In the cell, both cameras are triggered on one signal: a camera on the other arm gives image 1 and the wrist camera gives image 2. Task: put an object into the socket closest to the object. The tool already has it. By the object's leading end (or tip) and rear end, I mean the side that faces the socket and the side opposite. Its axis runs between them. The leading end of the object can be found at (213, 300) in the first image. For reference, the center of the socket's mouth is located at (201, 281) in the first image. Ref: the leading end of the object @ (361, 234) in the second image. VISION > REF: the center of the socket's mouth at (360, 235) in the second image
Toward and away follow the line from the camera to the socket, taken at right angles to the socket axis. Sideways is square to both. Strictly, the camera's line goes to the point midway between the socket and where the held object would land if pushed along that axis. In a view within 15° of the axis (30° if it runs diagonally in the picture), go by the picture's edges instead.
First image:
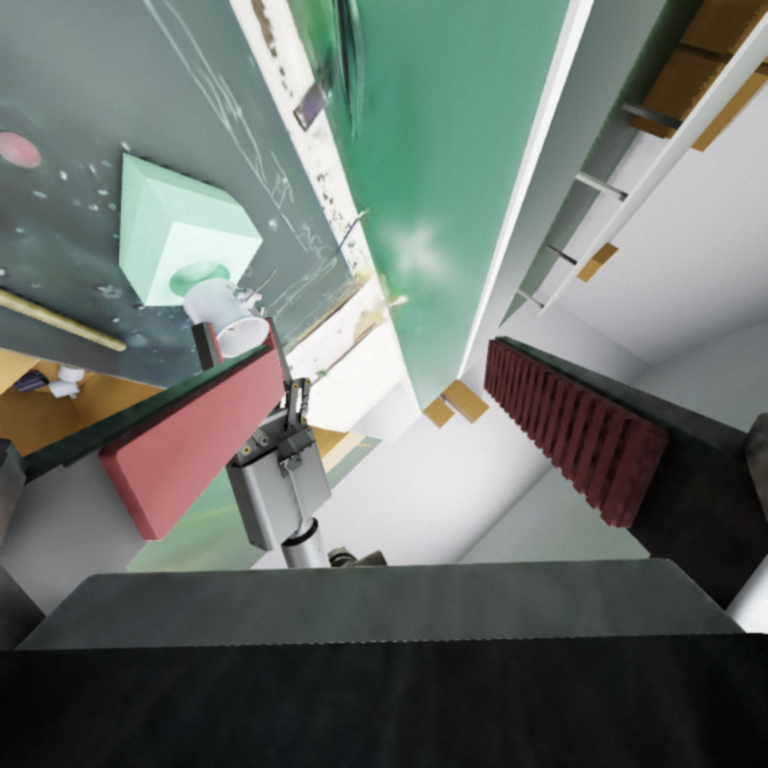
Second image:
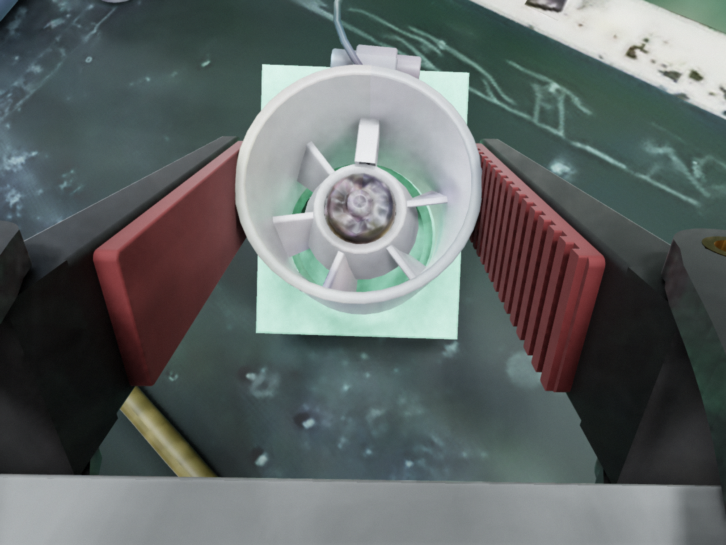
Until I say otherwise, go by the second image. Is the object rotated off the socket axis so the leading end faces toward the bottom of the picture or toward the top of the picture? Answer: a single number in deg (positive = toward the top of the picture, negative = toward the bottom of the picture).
-11
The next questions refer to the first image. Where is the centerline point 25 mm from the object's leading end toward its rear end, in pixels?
(226, 317)
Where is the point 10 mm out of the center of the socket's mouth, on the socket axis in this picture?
(206, 289)
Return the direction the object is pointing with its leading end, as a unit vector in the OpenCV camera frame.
[-0.65, -0.75, 0.14]
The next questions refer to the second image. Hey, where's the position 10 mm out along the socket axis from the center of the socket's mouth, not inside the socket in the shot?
(361, 234)
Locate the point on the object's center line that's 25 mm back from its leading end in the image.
(360, 214)
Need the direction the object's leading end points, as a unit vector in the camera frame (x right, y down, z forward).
[0.01, 0.14, 0.99]
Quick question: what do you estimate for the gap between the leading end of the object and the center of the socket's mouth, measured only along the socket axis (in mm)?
23.3
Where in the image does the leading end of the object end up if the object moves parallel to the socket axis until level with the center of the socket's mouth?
(361, 236)
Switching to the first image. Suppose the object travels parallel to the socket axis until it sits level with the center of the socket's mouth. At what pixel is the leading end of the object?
(201, 281)
